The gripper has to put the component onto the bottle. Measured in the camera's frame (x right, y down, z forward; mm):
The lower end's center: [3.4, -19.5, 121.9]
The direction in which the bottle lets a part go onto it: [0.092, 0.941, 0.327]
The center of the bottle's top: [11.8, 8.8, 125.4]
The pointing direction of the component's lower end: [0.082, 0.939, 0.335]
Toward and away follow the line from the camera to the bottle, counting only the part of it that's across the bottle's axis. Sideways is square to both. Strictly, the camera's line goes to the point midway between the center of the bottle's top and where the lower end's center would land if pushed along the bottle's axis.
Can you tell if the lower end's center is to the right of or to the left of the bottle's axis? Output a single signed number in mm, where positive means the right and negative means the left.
-6.0
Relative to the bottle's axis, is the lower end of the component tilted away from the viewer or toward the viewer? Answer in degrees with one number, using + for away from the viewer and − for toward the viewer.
0
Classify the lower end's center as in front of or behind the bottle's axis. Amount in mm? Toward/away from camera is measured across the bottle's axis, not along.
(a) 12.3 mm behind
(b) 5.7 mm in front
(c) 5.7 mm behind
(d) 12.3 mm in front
c
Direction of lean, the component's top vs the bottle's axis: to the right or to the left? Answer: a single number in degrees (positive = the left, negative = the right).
-1
